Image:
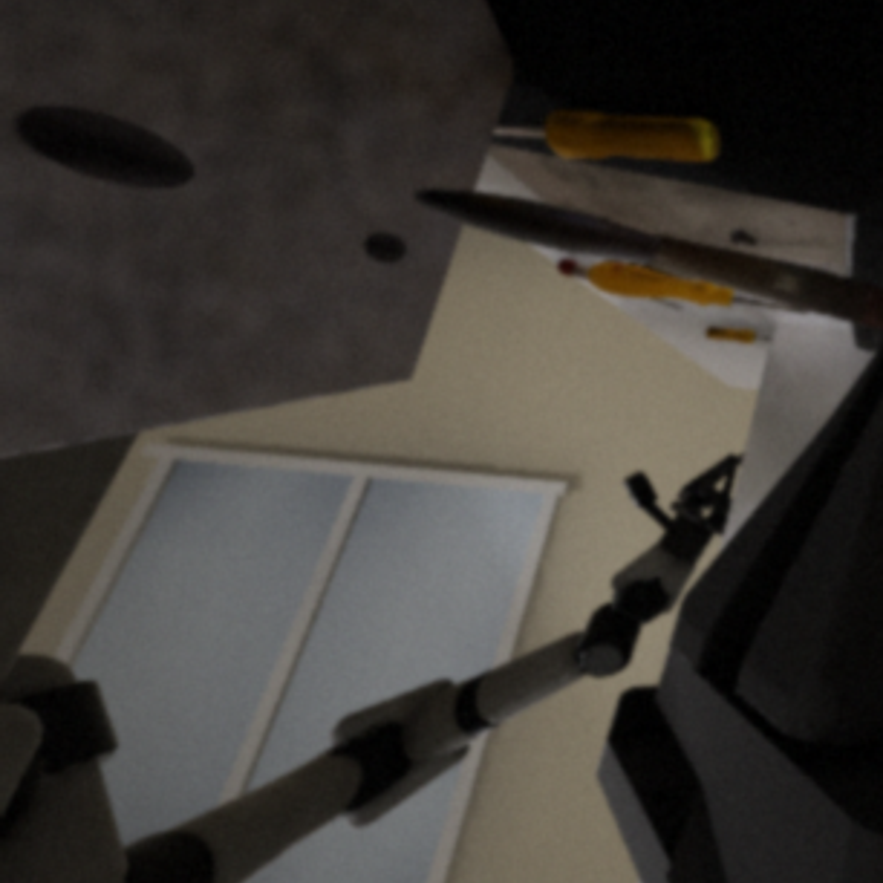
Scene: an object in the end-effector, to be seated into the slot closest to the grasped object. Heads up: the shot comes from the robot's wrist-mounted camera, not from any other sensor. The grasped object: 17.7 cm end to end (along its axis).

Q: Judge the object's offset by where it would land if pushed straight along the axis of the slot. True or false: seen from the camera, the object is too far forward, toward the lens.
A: False

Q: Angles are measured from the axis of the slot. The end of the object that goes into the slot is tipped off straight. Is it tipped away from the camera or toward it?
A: toward

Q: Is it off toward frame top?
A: Yes

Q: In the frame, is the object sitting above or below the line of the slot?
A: Above
